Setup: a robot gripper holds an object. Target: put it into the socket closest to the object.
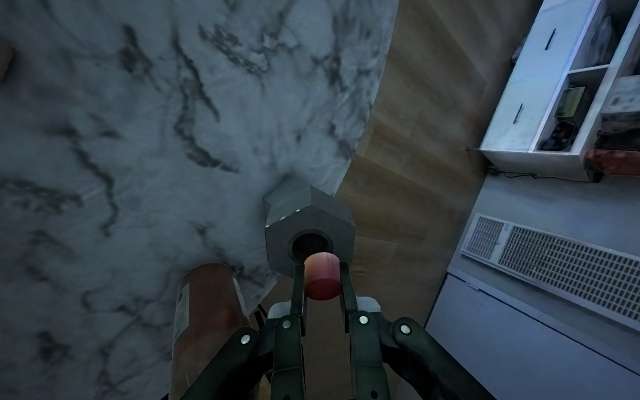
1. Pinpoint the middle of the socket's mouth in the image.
(310,248)

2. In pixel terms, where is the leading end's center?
(321,264)

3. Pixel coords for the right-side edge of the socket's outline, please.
(329,247)

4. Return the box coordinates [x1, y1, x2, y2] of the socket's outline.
[291, 233, 329, 263]

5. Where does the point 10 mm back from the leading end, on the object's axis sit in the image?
(322,277)

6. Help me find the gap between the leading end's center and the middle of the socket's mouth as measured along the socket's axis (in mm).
18.7

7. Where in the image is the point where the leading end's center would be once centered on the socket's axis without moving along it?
(311,265)

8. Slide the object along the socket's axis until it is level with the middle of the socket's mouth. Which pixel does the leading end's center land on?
(320,247)

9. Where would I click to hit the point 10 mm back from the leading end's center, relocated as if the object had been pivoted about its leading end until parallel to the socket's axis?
(322,275)

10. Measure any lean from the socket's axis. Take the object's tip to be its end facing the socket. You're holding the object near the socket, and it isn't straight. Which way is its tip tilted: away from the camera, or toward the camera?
toward

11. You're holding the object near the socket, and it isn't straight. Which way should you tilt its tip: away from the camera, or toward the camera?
away

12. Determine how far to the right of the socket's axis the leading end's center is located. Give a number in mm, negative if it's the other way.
+7.4

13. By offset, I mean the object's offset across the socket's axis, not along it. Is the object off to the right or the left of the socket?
It's off to the right.

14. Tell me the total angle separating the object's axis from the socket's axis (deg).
10
